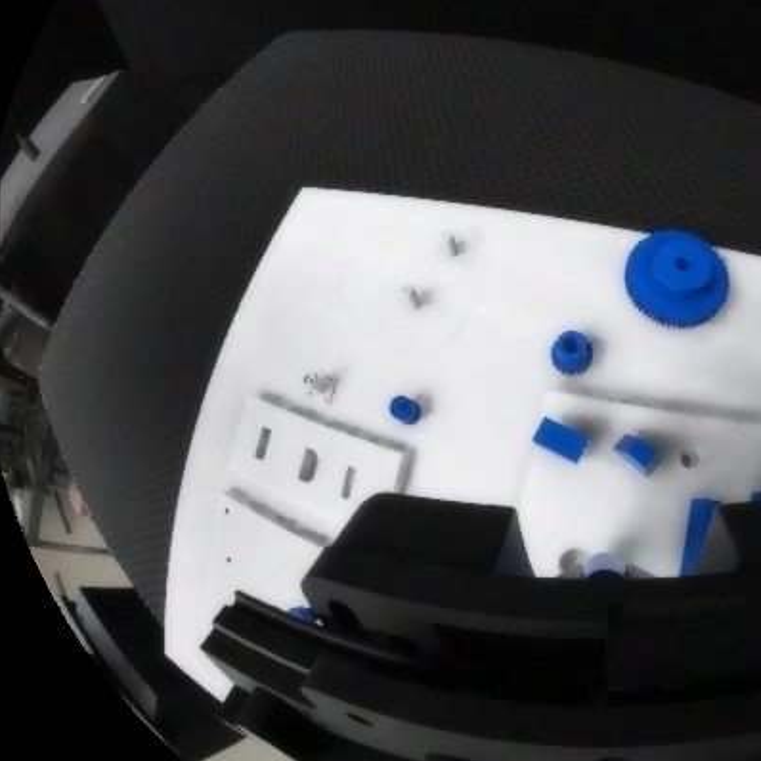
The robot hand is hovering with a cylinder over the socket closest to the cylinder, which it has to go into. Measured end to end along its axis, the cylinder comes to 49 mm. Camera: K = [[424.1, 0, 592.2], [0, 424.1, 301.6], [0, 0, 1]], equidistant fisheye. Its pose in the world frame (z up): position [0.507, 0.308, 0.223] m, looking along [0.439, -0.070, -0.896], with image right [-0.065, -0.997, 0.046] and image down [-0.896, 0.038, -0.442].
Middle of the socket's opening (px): [577, 565]
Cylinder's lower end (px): [603, 569]
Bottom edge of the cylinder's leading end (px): [603, 586]
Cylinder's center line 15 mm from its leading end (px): [604, 575]
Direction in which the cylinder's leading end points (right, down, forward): [0.01, 0.45, 0.89]
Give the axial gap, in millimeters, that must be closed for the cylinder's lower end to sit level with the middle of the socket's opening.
Can't tell exactly from nearly end-on: probably 0 to 15 mm. A side view would settle it.
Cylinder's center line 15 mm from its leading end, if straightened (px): [606, 575]
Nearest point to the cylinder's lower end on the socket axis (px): [577, 569]
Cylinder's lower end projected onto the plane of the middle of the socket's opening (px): [601, 565]
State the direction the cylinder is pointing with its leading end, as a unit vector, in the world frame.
[-0.02, -0.06, -1.00]
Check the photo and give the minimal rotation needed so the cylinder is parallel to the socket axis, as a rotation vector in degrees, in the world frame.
[3, -1, 0]
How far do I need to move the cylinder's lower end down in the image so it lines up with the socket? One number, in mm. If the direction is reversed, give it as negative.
-0.2
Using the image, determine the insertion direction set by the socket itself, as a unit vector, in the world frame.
[0.00, 0.00, -1.00]
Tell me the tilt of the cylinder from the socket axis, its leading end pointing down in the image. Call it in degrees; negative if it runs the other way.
+1
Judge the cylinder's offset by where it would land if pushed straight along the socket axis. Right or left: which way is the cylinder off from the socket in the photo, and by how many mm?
Right, 11.2 mm
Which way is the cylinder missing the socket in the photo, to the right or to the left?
It's missing it to the right.
